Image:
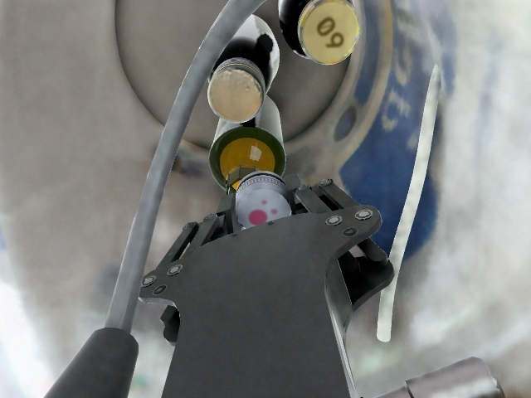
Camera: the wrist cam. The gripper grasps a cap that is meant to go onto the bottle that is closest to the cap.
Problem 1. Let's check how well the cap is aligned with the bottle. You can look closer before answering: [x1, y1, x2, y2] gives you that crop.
[160, 130, 310, 280]
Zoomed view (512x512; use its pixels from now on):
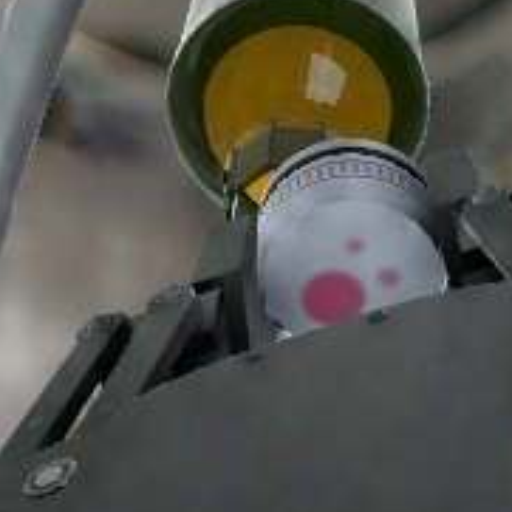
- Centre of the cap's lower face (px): (348, 220)
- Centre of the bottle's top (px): (291, 222)
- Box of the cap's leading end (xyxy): [258, 138, 438, 296]
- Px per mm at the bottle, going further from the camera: 5.0
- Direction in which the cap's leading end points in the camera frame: [-0.04, -0.49, 0.87]
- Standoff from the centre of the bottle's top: 4.0 mm
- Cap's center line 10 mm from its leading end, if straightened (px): (348, 256)
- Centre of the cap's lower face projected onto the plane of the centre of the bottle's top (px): (348, 206)
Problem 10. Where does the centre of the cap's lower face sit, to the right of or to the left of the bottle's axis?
Right
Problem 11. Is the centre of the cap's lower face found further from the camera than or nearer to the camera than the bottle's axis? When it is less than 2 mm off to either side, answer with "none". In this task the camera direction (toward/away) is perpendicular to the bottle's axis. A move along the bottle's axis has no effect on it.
Nearer
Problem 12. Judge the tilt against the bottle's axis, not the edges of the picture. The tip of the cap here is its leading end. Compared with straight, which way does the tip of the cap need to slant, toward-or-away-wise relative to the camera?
Toward the camera
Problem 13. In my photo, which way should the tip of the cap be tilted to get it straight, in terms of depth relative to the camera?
Toward the camera
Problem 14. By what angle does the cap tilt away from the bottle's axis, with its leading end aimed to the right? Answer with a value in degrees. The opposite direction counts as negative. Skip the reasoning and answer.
-2
